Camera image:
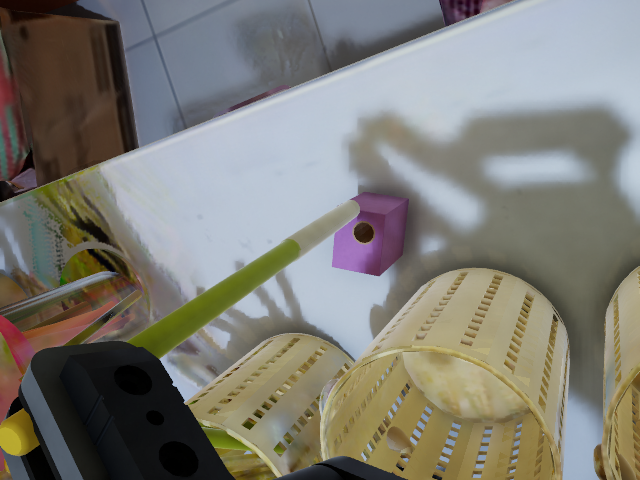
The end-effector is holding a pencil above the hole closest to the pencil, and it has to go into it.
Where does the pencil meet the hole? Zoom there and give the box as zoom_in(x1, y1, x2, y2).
zoom_in(300, 150, 430, 280)
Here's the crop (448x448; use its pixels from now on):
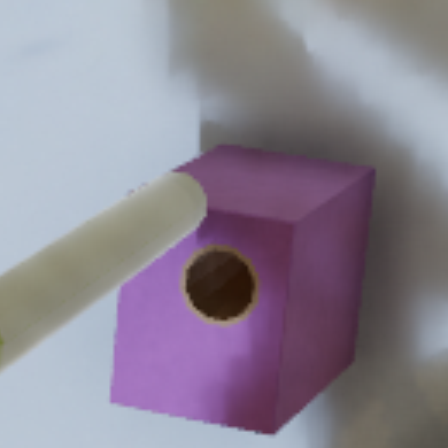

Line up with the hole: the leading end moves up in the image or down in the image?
Down

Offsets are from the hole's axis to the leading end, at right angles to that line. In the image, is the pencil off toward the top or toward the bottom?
Top

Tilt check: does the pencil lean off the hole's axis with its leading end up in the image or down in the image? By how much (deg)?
1.3° up

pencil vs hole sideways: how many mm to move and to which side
2 mm, left

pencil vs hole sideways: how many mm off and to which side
2 mm, right

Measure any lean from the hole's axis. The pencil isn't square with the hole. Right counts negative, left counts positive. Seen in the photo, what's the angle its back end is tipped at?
-1.6°

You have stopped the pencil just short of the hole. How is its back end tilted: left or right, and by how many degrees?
Right, 1.6°

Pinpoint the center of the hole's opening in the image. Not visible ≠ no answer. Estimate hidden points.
(219, 285)

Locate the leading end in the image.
(180, 199)

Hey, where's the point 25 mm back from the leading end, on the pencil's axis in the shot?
(106, 250)

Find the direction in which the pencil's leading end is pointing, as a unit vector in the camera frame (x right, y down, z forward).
[0.36, -0.26, 0.90]

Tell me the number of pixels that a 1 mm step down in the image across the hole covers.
7.8

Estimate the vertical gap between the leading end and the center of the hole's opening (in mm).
20

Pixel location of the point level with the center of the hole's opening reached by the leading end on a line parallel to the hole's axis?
(237, 168)
